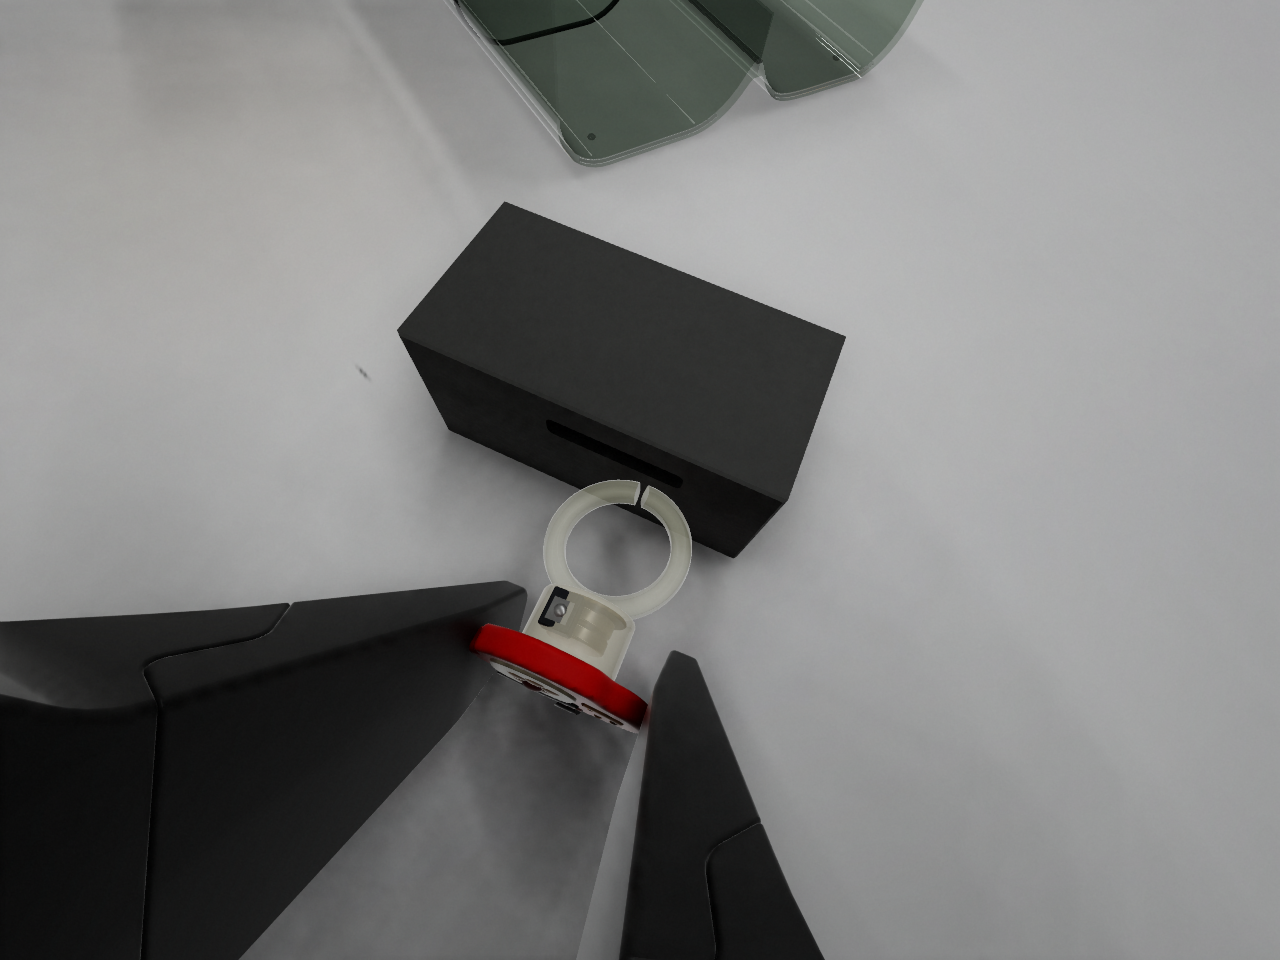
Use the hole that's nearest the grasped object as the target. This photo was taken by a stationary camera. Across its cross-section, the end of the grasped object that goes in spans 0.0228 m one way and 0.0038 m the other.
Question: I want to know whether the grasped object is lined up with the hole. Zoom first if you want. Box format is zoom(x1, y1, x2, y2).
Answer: zoom(360, 340, 810, 790)
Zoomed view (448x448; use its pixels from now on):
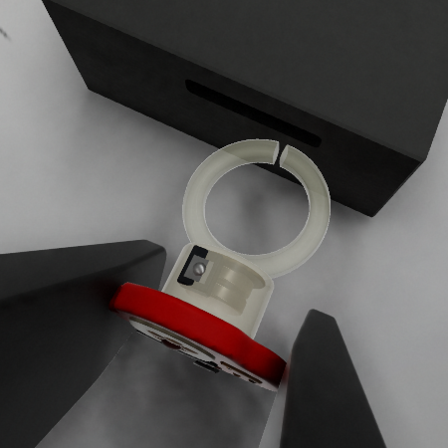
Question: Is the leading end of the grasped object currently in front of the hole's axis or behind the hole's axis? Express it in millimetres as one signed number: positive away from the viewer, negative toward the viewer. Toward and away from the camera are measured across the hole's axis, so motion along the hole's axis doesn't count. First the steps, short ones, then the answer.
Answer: Leading end at (283, 146), hole at (252, 113)
Gap along the axis ≈ 0.4 mm
Pushed straight in, it lands at (284, 144)
Its miss has a component of 12.8 px away from the viewer
Scale that way ≈ 2.5 px/mm
Offset = 12.8 / 2.5 = 5.1 mm
Answer: 5.1
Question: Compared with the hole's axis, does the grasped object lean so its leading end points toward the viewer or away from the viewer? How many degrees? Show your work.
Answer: If it were straight, the grasped object would be seen about 67° from end-on
It's seen about 62° from end-on
Its back end leans 67 - 62 = 5° toward the viewer, so its leading end points away from the viewer
Answer: Away, 5 deg
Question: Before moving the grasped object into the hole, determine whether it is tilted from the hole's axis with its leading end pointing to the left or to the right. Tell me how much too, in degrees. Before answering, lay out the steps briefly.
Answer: Leading end at (283, 146)
30 mm back along its center line: (204, 321)
If it were straight, that would be at (198, 320)
The difference has a component of 5.3 px to the right
At about 7.1 px/mm, that's 5.3 / 7.1 = 0.7 mm
Its back end leans asin(0.7 / 30) = 1° that way, so its leading end points to the left
Answer: Left, 1 deg
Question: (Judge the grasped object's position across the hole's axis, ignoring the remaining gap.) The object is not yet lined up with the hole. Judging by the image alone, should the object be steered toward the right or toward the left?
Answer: Toward the left
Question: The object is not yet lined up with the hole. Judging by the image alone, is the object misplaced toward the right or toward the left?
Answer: Toward the right
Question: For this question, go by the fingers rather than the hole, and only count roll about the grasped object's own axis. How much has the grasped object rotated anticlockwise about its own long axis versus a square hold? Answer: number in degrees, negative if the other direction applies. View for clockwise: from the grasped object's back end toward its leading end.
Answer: 1
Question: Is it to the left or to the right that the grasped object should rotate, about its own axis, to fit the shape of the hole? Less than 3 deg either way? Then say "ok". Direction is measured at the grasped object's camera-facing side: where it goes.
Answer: Right
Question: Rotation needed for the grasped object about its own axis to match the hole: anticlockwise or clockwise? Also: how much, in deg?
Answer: Clockwise, 8 deg
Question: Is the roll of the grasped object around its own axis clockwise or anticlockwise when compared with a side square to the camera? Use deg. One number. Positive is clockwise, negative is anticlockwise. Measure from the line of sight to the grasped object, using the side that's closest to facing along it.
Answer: -13
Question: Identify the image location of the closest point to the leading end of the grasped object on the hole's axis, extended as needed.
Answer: (251, 115)
